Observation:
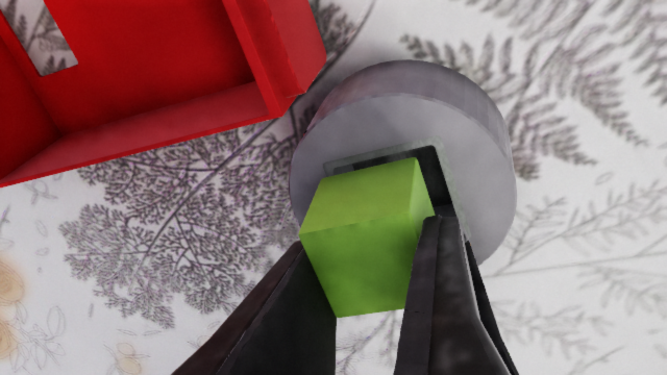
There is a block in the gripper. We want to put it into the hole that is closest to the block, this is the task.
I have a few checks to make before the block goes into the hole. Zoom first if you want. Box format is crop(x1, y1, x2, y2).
crop(310, 60, 590, 340)
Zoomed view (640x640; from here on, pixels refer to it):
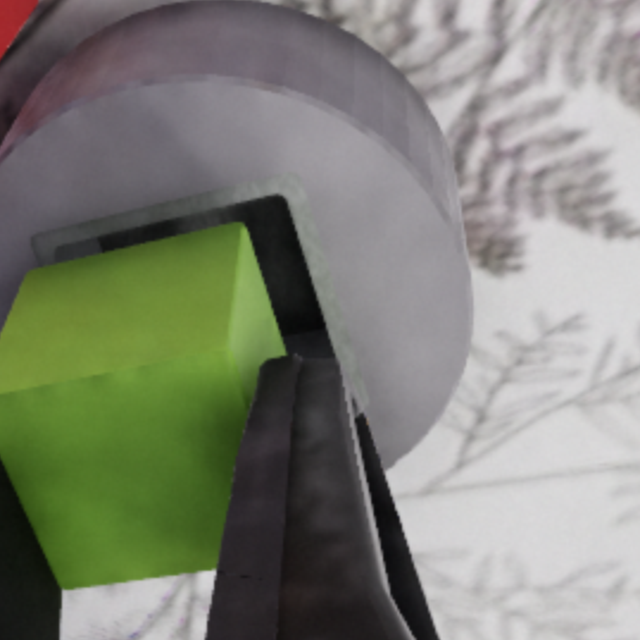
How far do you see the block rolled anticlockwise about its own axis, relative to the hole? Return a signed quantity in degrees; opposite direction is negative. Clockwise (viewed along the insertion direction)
-0.7
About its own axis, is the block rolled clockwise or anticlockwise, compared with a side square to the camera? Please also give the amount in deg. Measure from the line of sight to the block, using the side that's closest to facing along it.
anticlockwise, 27.4 degrees
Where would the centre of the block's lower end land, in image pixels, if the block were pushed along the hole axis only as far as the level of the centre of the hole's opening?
[167, 335]
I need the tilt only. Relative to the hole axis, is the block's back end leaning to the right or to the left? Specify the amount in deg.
right, 1.0 degrees
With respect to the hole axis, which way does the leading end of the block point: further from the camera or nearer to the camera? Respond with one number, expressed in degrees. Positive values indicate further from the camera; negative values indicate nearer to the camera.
1.0
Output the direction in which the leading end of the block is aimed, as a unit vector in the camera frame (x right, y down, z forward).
[0.19, -0.51, 0.84]
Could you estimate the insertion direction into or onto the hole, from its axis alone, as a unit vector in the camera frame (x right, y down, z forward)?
[0.21, -0.52, 0.83]
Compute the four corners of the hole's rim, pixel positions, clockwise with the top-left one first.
[50, 247], [284, 191], [348, 396], [128, 435]
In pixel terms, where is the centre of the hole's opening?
[200, 322]
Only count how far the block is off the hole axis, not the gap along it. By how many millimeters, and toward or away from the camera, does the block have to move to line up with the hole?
2.7 mm toward the camera.
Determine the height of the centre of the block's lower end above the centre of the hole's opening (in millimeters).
0.6 mm
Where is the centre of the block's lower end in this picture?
[166, 338]
